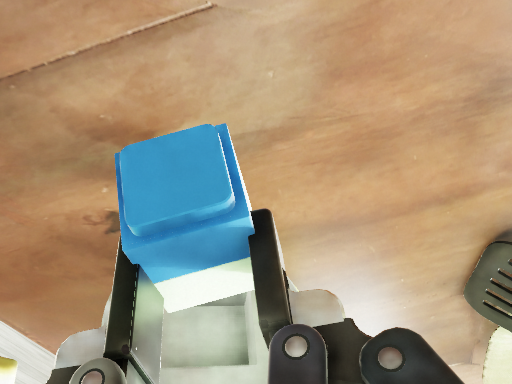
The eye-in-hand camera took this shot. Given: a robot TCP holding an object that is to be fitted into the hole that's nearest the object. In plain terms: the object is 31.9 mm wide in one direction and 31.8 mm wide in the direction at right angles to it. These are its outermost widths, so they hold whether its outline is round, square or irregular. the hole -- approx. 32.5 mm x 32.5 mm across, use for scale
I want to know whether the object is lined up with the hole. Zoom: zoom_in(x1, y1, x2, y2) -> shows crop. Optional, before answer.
zoom_in(20, 94, 310, 384)
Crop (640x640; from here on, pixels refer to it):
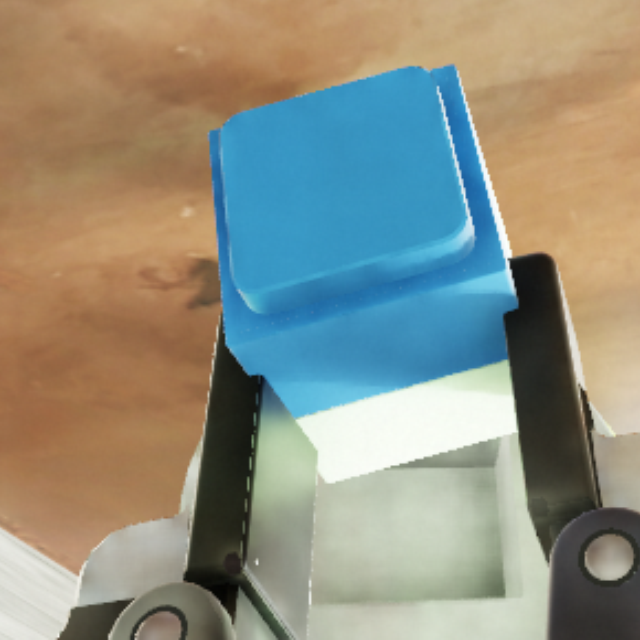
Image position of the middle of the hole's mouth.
[414, 503]
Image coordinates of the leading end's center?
[421, 352]
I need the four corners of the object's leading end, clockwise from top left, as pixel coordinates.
[300, 291], [506, 234], [555, 421], [326, 484]
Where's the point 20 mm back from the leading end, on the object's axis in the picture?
[386, 278]
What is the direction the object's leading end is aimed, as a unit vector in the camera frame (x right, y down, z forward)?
[0.16, 0.57, 0.81]
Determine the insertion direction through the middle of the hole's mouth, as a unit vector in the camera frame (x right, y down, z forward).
[-0.13, 0.64, 0.75]
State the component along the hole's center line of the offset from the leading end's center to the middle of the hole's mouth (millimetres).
34.2
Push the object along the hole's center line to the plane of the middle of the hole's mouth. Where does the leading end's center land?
[407, 470]
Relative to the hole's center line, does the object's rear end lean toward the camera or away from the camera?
toward
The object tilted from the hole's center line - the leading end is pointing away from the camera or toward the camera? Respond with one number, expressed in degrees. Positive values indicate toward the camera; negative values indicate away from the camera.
-6.5
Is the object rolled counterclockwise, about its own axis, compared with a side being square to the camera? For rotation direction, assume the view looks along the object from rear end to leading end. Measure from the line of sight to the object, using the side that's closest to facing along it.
no
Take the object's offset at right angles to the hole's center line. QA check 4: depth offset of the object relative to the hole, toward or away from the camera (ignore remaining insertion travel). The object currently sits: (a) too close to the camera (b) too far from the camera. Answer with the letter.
b
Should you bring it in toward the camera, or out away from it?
In toward the camera
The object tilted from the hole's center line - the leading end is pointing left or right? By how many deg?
16.0° right
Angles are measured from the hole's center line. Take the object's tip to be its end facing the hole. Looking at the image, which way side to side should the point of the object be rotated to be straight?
Left
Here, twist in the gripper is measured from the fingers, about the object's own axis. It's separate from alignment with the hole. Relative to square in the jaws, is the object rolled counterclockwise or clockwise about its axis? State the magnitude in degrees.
5.9° counterclockwise
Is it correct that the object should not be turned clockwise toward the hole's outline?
No
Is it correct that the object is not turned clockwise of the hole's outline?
Yes
